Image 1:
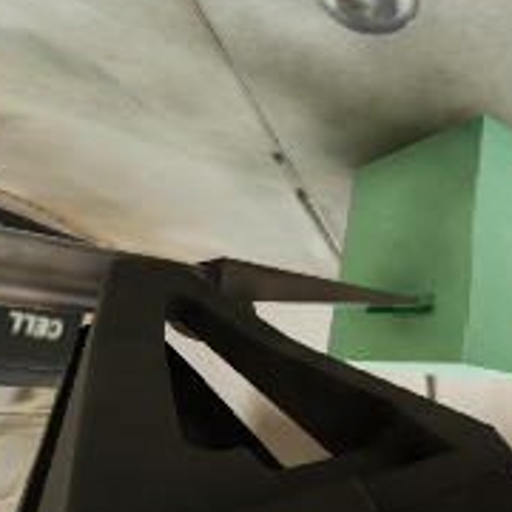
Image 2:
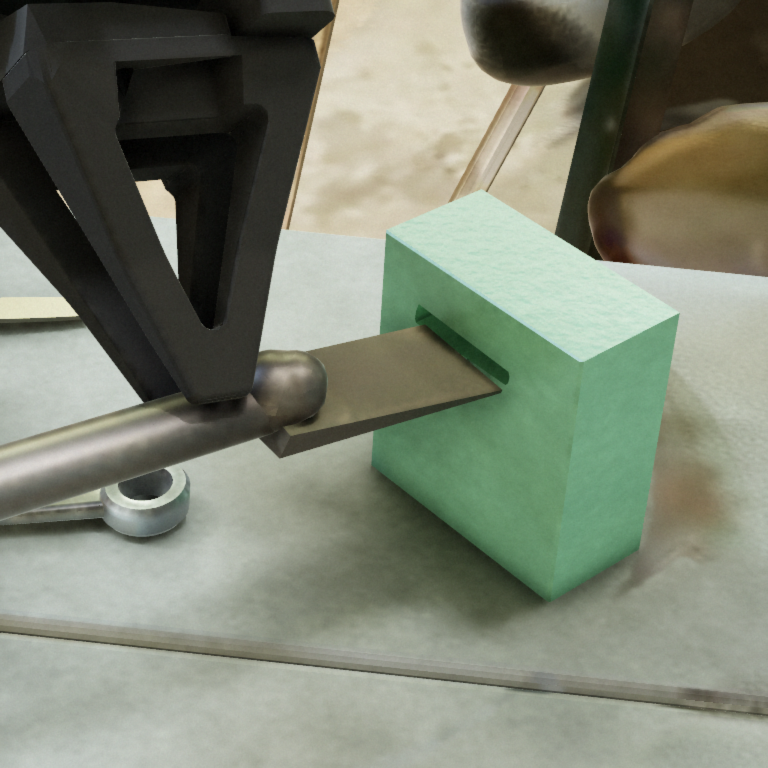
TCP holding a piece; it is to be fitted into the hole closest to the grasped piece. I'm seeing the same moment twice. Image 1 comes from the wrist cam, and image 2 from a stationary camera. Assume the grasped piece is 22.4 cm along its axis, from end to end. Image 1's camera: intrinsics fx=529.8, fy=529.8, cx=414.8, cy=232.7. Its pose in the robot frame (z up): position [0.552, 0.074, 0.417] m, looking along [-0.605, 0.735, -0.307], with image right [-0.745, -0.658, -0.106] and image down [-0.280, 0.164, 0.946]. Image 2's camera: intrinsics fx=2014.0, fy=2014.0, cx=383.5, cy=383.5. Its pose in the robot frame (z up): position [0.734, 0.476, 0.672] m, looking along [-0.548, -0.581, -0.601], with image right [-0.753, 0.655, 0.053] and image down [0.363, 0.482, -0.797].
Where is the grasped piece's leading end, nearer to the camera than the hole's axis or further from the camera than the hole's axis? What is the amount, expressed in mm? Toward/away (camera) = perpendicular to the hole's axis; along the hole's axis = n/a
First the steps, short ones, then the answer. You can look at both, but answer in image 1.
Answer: Image 1: leading end at (382, 304), hole at (398, 306)
Image 2: leading end at (462, 357), hole at (461, 344)
Let g be the gap along the axis, d the offset away from image 1's camera, and s the offset downward in image 1
s ≈ 0.4 mm
In image 1 it looks 4.9 mm out along the axis: 0.79 g + 0.61 d = 4.9
In image 2 it looks 1.2 mm out along the axis: 0.81 g - 0.31 d - 0.5 s = 1.2
Solving: g = 3.2 mm, d = 3.9 mm
=> 3.9 mm further
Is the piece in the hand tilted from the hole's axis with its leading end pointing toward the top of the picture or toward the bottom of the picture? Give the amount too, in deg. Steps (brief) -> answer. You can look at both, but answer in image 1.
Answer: Leading end at (382, 304)
50 mm back along its center line: (233, 282)
If it were straight, that would be at (228, 264)
The difference has a component of 15.8 px toward the bottom of the picture
At about 4.06 px/mm, that's 15.8 / 4.06 = 3.9 mm
Its rear end leans asin(3.9 / 50) = 4° that way, so its leading end points toward the top of the picture
=> 4° up
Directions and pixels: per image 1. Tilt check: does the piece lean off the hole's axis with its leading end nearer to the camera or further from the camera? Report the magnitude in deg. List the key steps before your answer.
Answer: Leading end at (382, 304)
50 mm back along its center line: (233, 282)
If it were straight, that would be at (228, 264)
The difference has a component of 8.1 px nearer to the camera
At about 1.45 px/mm, that's 8.1 / 1.45 = 5.6 mm
Its rear end leans asin(5.6 / 50) = 6° that way, so its leading end points further from the camera
=> 6° further
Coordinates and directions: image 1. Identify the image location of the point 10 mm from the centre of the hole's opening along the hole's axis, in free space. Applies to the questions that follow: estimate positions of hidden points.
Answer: (372, 300)
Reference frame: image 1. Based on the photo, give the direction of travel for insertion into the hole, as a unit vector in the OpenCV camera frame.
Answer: [0.75, 0.28, 0.61]
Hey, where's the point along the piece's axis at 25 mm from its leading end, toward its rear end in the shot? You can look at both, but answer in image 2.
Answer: (378, 382)
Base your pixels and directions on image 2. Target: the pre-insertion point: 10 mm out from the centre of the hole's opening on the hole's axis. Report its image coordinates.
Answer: (430, 358)
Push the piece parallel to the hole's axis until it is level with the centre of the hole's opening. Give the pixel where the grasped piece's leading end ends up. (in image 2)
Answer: (472, 353)
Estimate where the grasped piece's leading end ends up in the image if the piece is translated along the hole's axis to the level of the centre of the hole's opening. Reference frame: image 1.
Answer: (390, 306)
